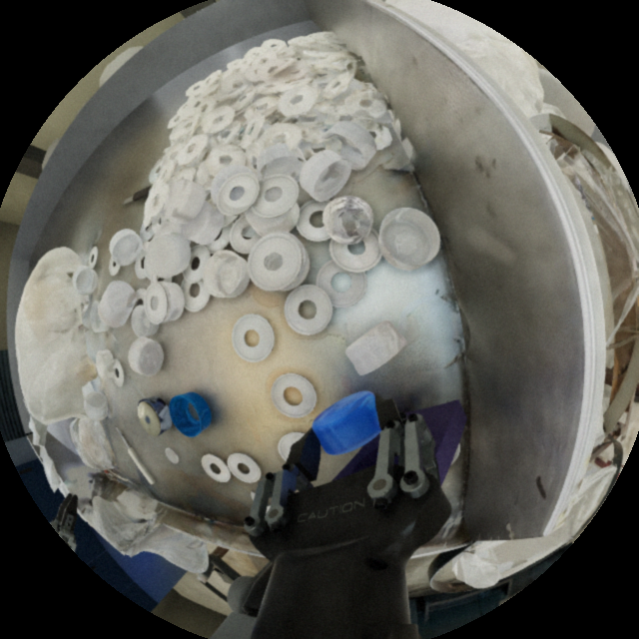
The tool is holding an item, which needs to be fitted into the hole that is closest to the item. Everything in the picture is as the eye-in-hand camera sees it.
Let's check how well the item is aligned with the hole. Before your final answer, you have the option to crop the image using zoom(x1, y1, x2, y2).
zoom(310, 360, 470, 520)
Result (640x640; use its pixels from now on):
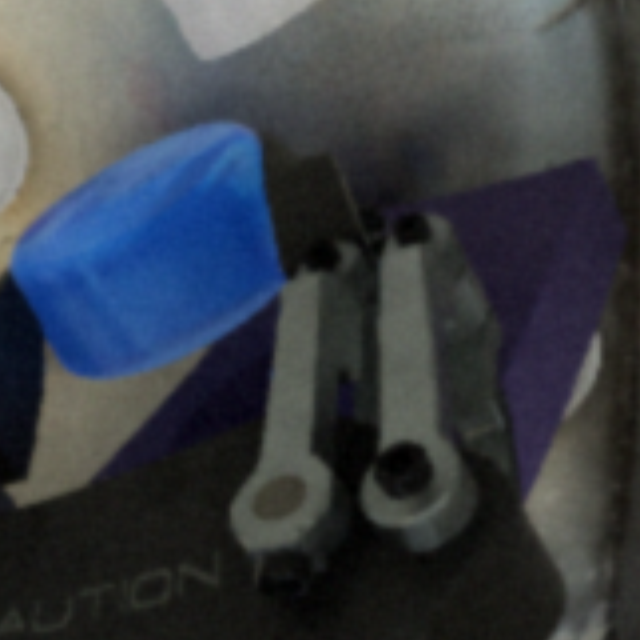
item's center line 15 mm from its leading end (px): (149, 231)
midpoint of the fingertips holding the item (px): (150, 200)
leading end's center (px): (184, 289)
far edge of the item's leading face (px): (160, 249)
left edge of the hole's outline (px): (160, 497)
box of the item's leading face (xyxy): [59, 208, 313, 380]

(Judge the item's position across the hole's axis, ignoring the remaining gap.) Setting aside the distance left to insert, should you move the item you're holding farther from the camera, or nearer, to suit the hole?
Nearer

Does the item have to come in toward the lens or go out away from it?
in
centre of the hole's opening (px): (295, 418)
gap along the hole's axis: 28.4 mm
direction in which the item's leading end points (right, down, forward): [0.50, 0.86, -0.11]
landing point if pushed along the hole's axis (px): (248, 388)
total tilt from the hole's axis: 1.3 degrees
